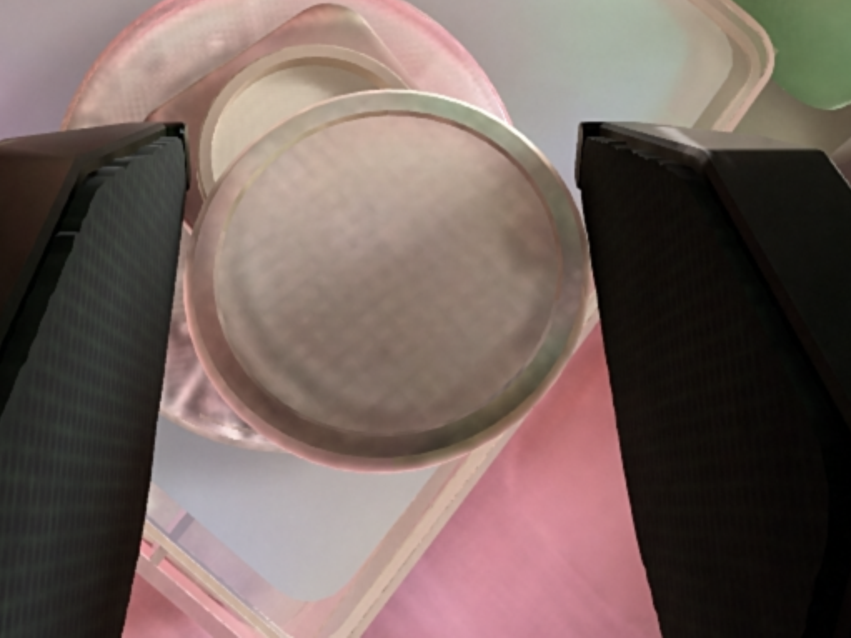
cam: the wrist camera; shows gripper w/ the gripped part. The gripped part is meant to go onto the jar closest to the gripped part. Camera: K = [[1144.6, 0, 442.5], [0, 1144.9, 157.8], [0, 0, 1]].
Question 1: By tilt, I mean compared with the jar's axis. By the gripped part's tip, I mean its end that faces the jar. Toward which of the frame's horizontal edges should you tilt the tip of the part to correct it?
Toward the top edge

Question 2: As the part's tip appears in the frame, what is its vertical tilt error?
Tip tilted down

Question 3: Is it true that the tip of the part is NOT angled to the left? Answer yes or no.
yes

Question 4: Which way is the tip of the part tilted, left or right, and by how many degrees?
Right, 9 degrees

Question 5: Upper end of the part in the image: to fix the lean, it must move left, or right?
right

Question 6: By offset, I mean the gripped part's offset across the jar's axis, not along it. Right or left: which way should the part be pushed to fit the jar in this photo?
It should be pushed to the left.

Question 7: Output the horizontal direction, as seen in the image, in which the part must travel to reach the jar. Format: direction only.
left

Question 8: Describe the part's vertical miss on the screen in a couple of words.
Too far down
